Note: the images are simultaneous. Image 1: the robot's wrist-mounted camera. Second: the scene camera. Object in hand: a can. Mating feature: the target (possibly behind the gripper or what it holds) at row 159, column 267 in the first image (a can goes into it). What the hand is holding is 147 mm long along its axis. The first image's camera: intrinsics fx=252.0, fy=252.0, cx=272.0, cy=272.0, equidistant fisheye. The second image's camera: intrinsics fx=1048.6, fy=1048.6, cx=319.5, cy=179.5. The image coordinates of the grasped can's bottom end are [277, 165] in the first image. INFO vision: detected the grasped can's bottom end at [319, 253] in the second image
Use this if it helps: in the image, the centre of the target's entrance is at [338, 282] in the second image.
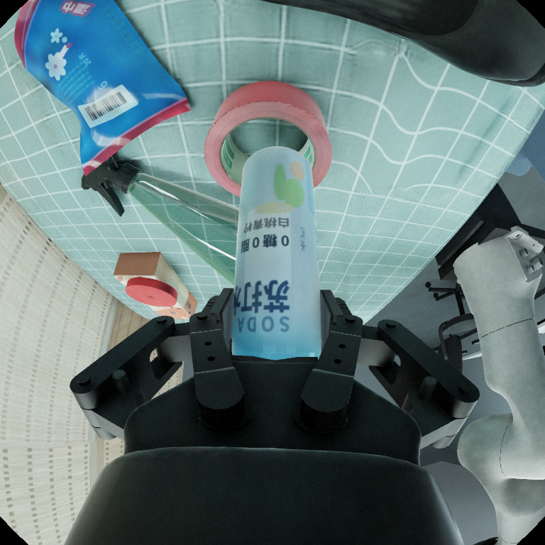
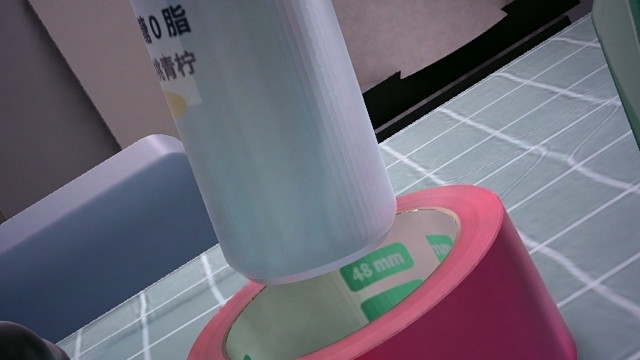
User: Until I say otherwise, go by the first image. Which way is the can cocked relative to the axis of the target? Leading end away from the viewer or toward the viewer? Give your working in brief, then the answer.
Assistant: If it were straight, the can would be seen about 37° from end-on
It's seen about 48° from end-on
Its rear end leans 48 - 37 = 11° away from the viewer, so its leading end points toward the viewer
So: Toward
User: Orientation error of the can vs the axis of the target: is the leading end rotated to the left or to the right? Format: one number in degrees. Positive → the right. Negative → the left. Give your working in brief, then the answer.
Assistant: Leading end at [277, 165]
50 mm back along its center line: [277, 221]
If it were straight, that would be at [276, 212]
The difference has a component of 1.5 px to the right
At about 1.54 px/mm, that's 1.5 / 1.54 = 1.0 mm
Its rear end leans asin(1.0 / 50) = 1° that way, so its leading end points to the left
So: -1
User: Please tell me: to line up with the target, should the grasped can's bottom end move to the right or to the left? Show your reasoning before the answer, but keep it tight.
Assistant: Leading end at [277, 165], target at [267, 159]
Gap along the axis ≈ 7.7 mm
Pushed straight in, it lands at [277, 159]
Its miss has a component of 9.9 px to the right
Scale that way ≈ 1.28 px/mm
Offset = 9.9 / 1.28 = 7.7 mm
So: Left
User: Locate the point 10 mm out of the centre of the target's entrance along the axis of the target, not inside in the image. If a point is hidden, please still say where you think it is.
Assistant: [267, 166]
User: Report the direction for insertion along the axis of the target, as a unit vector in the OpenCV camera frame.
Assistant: [0.02, -0.88, 0.48]
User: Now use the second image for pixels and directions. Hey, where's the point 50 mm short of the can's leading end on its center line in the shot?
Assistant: [262, 88]
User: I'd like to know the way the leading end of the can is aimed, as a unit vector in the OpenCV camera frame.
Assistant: [0.32, 0.93, 0.21]
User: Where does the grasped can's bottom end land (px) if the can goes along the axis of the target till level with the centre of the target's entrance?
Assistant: [332, 275]
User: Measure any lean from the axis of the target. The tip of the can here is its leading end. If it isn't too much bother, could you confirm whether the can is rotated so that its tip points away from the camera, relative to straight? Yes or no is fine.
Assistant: No
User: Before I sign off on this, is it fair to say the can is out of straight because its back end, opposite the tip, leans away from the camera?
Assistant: Yes
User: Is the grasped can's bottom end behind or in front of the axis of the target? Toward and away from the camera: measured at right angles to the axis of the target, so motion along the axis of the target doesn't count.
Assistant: Behind
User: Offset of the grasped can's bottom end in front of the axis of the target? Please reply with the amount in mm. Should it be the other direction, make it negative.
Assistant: -7.7
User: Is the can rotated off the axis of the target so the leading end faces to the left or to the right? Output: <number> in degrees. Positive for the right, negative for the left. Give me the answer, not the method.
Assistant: -11
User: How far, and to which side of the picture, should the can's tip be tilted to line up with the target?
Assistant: 11° to the right
